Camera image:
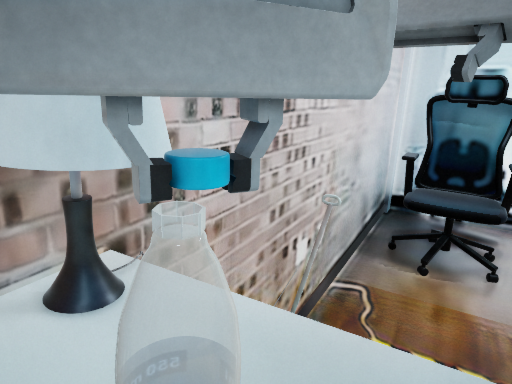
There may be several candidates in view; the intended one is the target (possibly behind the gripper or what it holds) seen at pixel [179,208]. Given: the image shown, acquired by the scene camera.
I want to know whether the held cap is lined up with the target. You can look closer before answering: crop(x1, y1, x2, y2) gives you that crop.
crop(120, 110, 260, 250)
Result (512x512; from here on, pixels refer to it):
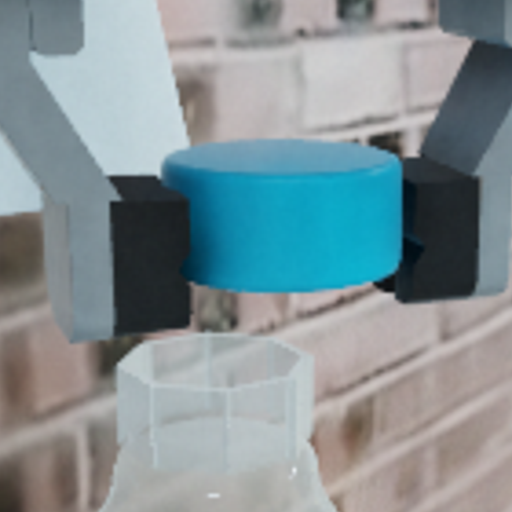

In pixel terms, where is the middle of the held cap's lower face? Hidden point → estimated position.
(284, 266)

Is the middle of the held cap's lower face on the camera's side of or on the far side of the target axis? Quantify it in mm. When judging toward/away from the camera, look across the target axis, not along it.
Far side, 2.4 mm

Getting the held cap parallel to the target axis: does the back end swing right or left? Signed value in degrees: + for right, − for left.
+1

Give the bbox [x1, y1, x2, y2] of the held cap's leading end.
[165, 241, 400, 296]

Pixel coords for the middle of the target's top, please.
(216, 359)

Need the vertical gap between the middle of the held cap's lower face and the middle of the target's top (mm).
12.2 mm

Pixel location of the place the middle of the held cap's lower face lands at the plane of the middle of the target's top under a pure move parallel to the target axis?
(283, 353)

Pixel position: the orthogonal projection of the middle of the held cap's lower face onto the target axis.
(215, 270)

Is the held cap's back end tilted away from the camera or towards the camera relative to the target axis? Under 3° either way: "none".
none

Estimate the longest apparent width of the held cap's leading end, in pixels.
234 px

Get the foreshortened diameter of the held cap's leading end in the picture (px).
55 px

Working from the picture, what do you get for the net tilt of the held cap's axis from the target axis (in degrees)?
1°
